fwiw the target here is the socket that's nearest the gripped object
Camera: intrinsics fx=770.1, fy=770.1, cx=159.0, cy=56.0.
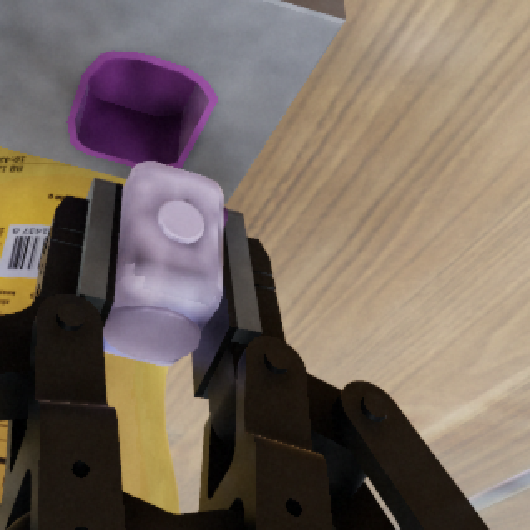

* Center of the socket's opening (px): (138, 115)
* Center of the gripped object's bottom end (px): (161, 202)
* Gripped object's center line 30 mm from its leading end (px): (152, 318)
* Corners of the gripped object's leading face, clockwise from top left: (140, 153), (223, 175), (181, 246), (105, 228)
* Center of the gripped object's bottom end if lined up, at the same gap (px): (126, 193)
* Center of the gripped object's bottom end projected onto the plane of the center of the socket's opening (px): (171, 124)
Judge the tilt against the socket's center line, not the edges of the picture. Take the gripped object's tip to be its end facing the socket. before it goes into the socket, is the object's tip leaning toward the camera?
no
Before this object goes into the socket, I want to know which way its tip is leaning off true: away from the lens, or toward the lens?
Away from the lens
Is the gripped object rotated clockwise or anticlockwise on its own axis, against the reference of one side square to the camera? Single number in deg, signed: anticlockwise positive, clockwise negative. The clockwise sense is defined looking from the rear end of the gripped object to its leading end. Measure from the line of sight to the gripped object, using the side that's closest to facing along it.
-15
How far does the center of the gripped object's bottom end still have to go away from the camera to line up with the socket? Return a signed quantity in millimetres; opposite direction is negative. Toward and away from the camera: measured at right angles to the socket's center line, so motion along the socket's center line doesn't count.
-1.9
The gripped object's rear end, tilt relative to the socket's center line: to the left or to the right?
Right
